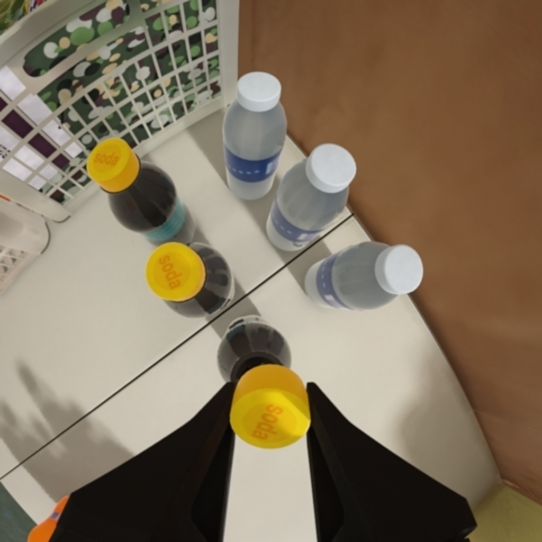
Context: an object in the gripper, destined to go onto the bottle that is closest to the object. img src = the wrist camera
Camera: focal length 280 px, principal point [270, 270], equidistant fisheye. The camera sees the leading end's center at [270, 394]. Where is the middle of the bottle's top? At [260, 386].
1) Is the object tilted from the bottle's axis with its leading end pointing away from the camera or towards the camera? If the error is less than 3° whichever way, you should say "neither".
Towards
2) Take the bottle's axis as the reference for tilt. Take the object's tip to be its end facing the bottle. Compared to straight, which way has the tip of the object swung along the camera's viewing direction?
Toward the camera
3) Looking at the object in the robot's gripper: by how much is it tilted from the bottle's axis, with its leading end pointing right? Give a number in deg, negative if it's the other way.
+9
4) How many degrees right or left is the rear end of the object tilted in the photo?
9° left.
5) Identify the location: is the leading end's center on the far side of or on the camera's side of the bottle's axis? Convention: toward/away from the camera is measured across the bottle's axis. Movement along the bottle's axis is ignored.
Camera's side
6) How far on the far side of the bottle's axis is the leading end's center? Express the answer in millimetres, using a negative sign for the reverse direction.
-3
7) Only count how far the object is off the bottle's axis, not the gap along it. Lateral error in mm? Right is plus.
4 mm
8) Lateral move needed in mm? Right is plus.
-4 mm
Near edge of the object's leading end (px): [261, 365]
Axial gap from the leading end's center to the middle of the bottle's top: 24 mm
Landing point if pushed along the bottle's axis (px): [265, 378]
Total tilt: 15°
